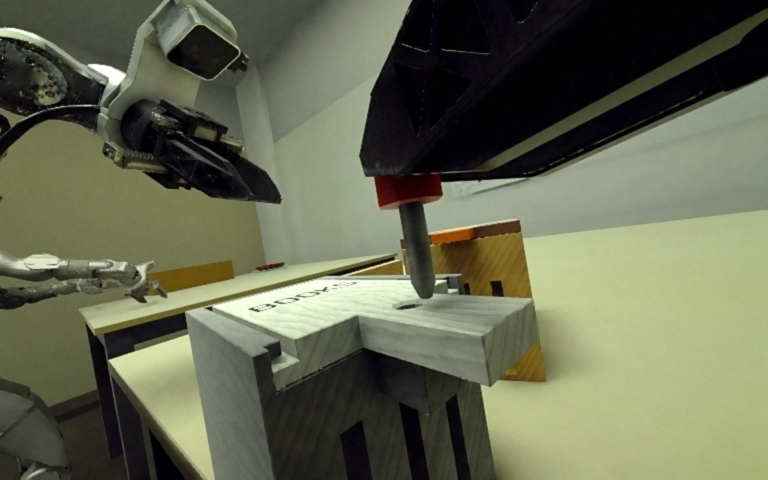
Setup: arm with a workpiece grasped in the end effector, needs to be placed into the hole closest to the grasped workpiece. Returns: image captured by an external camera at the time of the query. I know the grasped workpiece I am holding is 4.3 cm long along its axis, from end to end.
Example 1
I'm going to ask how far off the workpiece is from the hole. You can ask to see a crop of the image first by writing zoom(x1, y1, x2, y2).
zoom(360, 160, 550, 350)
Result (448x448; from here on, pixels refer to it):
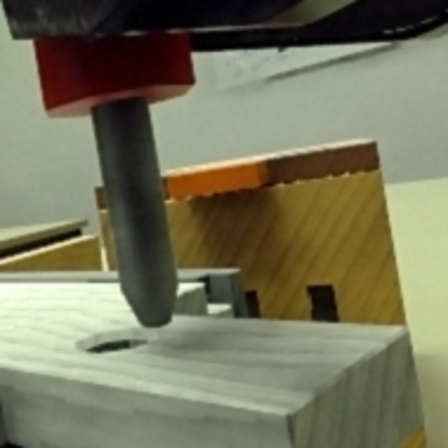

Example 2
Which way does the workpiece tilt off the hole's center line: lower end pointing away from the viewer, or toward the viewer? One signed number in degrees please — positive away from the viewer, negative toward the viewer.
-1

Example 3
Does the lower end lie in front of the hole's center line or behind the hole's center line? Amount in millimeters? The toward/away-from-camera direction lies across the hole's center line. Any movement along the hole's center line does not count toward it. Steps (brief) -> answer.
Lower end at (156, 325), hole at (115, 340)
Gap along the axis ≈ 2.3 mm
Pushed straight in, it lands at (160, 347)
Its miss has a component of 14.2 px toward the viewer
Scale that way ≈ 2.46 px/mm
Offset = 14.2 / 2.46 = 5.8 mm
So: in front, 5.8 mm

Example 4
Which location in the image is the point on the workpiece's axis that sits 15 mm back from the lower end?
(131, 180)

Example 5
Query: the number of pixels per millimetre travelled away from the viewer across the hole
2.3
